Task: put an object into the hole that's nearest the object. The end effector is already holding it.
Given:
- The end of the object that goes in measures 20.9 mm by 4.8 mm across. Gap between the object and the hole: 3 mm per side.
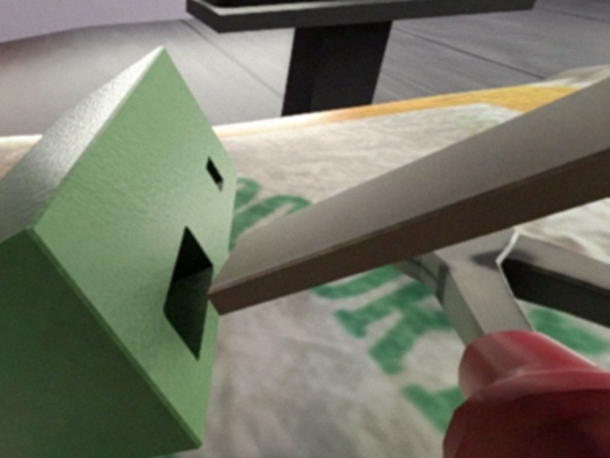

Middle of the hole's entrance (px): (191, 286)
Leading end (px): (229, 272)
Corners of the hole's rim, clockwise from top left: (185, 223), (214, 265), (198, 362), (161, 312)
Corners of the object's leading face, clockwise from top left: (239, 235), (252, 255), (217, 316), (202, 293)
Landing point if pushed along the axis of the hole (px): (203, 282)

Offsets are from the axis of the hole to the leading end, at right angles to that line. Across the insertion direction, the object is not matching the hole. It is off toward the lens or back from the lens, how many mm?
Back from the lens, 5.7 mm.

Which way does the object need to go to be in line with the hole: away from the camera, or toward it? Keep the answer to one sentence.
It needs to go toward the camera.

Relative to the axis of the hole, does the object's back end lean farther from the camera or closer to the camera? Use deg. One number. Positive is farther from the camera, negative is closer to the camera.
-11

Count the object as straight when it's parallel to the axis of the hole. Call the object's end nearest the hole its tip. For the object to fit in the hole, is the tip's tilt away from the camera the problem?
Yes

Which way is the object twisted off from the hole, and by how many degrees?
Clockwise, 9°
